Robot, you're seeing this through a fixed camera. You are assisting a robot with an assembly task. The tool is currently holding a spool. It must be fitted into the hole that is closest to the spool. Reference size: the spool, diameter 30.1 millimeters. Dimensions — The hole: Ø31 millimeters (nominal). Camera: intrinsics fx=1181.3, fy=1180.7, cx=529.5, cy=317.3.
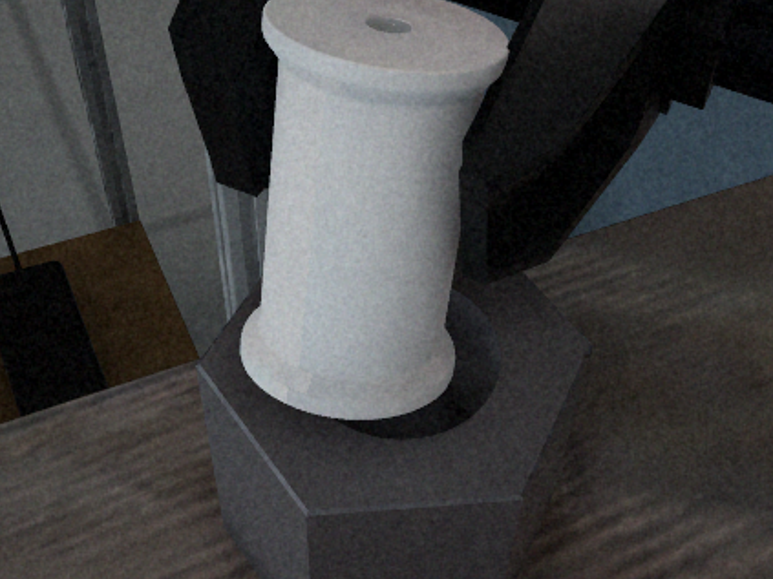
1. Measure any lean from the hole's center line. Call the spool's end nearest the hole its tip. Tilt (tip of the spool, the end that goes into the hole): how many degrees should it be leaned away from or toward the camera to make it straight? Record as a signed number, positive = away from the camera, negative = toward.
20°

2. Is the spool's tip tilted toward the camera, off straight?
Yes.

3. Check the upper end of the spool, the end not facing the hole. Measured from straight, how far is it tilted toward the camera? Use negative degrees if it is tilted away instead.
-20°

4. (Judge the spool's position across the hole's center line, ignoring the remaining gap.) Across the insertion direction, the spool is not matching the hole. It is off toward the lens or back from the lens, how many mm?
Toward the lens, 8.0 mm.

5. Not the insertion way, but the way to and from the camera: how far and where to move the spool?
8.0 mm farther from the camera

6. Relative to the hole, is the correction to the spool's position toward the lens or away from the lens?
Away from the lens

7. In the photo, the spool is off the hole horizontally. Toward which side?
The left side

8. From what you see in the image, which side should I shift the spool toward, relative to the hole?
The right

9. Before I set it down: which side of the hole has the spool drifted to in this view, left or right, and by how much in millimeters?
Left, 7.6 millimeters

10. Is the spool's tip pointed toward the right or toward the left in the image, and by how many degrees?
Toward the left, 5°

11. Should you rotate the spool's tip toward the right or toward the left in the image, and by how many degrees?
Toward the right, 5°
